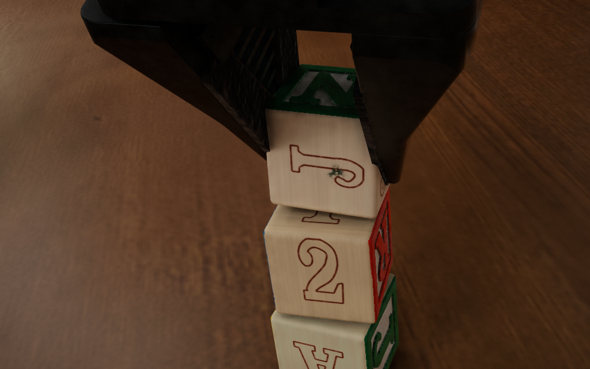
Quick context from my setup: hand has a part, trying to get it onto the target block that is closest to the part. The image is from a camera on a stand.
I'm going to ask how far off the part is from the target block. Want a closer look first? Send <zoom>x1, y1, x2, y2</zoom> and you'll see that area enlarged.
<zoom>240, 50, 480, 290</zoom>
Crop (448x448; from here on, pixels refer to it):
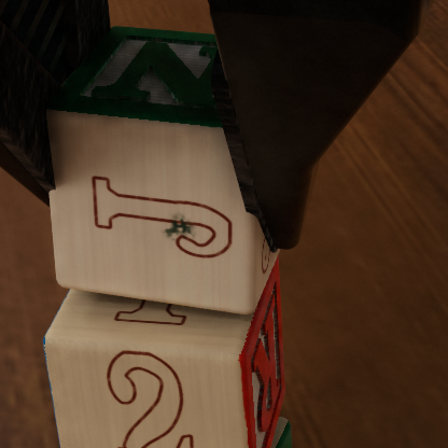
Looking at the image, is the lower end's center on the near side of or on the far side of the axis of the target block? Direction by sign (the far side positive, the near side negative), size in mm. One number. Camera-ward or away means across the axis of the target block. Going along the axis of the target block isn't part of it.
6
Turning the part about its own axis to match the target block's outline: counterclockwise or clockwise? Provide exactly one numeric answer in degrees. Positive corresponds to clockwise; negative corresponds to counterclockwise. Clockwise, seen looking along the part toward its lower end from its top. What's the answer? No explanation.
-3.2
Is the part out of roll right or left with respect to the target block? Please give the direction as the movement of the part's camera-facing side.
left
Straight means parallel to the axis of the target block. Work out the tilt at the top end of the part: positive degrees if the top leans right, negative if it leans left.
+3.5°
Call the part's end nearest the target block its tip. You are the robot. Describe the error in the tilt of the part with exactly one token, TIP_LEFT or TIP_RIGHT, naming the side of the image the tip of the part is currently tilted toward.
TIP_LEFT
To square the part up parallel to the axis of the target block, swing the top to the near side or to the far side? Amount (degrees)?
0.8 degrees to the far side
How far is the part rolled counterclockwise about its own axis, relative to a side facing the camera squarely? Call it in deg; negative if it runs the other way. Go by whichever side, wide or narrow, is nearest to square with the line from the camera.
-16.8
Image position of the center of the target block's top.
(163, 287)
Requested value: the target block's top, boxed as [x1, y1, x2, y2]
[38, 232, 279, 353]
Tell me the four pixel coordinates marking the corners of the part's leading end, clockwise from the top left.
(118, 192), (297, 214), (253, 320), (53, 290)
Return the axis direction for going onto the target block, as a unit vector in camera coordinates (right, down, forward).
[0.11, 0.85, 0.52]
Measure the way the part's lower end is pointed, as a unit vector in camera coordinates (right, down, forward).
[0.05, 0.85, 0.53]
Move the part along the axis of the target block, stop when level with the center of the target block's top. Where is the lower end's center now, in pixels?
(181, 265)
